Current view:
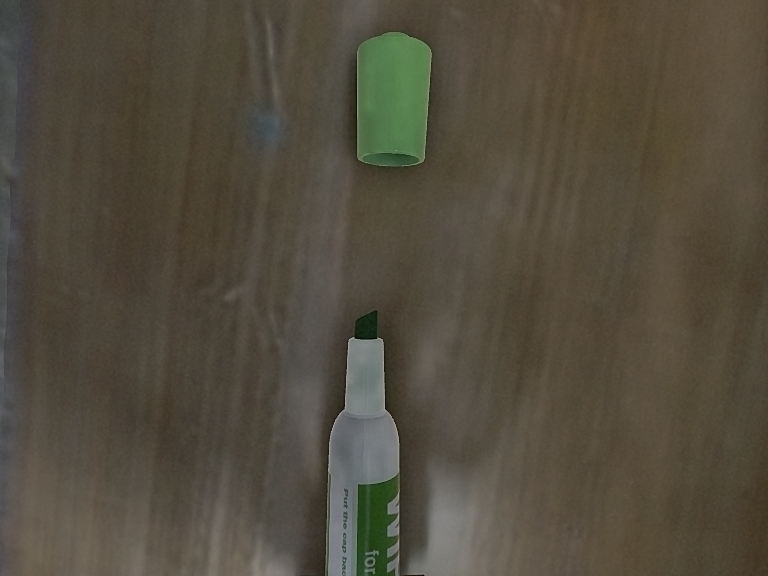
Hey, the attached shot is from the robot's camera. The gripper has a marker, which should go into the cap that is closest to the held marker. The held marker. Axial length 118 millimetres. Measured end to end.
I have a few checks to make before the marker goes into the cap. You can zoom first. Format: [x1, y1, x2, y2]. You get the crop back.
[160, 70, 590, 500]
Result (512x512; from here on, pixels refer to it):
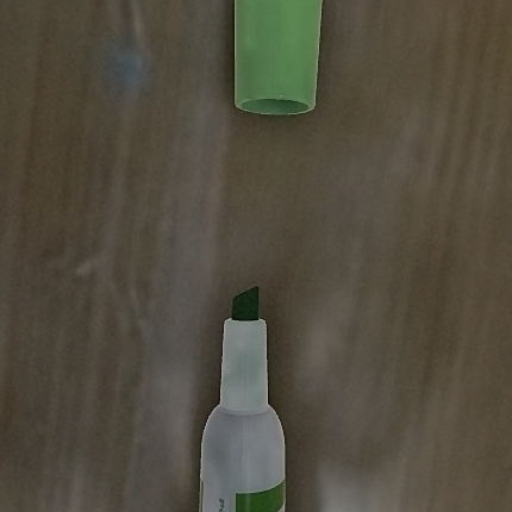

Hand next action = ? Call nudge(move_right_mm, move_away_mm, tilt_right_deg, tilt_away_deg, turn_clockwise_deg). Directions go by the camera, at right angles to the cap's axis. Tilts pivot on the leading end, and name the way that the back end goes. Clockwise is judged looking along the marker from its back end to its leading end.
nudge(3.7, 4.6, -1, 4, 0)
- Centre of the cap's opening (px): (274, 106)
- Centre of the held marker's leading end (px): (250, 285)
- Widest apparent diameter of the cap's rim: 69 px
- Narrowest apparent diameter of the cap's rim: 15 px
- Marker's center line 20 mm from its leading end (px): (248, 389)
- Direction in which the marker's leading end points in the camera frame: [0.02, -1.00, -0.01]
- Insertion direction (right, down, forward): [0.03, -1.00, -0.08]
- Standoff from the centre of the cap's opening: 34.8 mm
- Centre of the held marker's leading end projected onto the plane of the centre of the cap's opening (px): (255, 100)
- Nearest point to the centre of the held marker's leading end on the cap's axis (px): (269, 283)
